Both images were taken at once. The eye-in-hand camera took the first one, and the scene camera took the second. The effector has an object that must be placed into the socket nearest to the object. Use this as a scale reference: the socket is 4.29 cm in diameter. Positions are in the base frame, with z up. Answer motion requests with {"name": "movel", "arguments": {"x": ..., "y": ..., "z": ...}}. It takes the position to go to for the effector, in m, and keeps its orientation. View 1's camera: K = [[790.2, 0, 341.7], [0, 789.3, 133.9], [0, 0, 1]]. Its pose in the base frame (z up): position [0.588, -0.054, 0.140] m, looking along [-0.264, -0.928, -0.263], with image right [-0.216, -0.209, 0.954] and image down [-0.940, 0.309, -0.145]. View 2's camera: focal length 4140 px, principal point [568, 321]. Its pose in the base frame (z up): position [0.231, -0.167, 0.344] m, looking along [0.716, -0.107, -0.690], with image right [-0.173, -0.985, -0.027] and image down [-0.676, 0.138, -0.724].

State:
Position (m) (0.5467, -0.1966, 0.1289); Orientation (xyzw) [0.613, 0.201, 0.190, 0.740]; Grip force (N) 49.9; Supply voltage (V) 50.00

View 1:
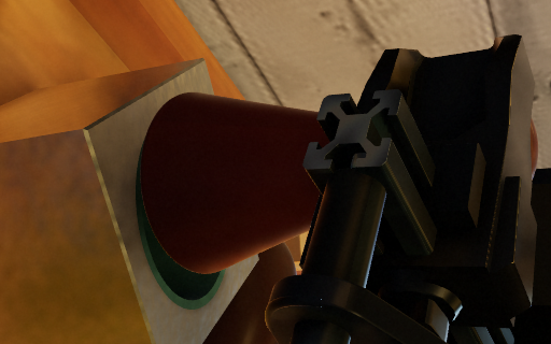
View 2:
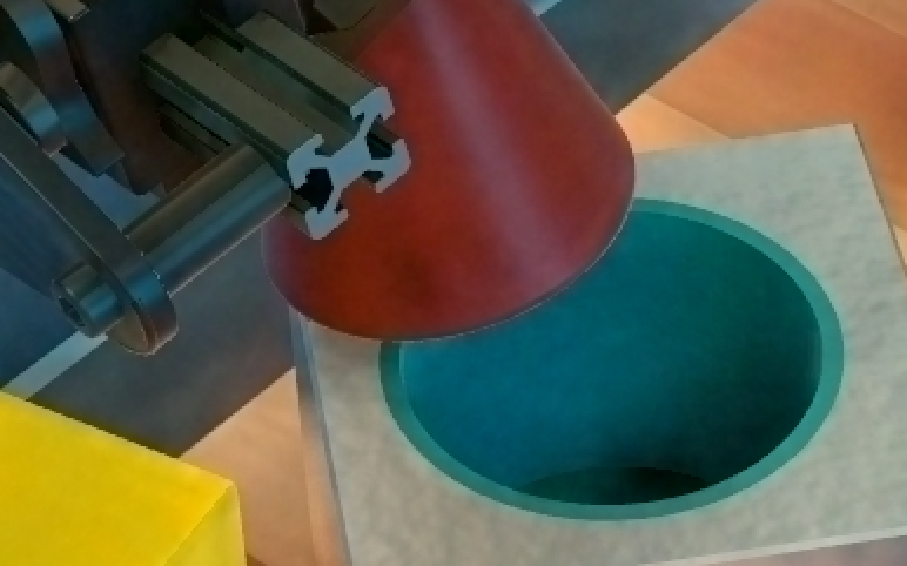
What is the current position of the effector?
(0.5467, -0.1966, 0.1289)

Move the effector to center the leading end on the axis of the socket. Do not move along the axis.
{"name": "movel", "arguments": {"x": 0.5358, "y": -0.2109, "z": 0.1289}}

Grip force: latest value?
49.9 N
